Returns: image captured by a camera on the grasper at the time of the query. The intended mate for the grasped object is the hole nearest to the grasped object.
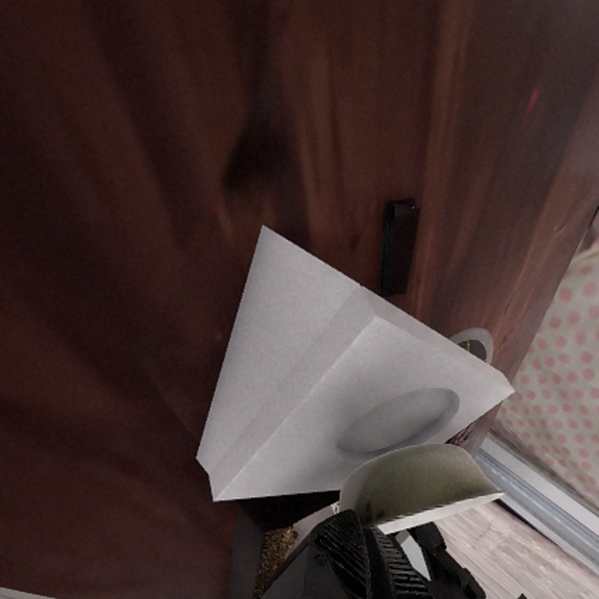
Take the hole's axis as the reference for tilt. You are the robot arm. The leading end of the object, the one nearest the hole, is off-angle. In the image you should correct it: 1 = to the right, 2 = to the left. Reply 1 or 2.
2

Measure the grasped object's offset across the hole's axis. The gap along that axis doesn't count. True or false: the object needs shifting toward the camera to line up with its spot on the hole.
True

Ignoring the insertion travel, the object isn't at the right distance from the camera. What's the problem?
It's too far from the camera.

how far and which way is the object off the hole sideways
7.0 mm left

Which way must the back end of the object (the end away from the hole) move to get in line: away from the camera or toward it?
Toward it

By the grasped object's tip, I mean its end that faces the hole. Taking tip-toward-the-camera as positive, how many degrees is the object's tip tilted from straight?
3.8 degrees
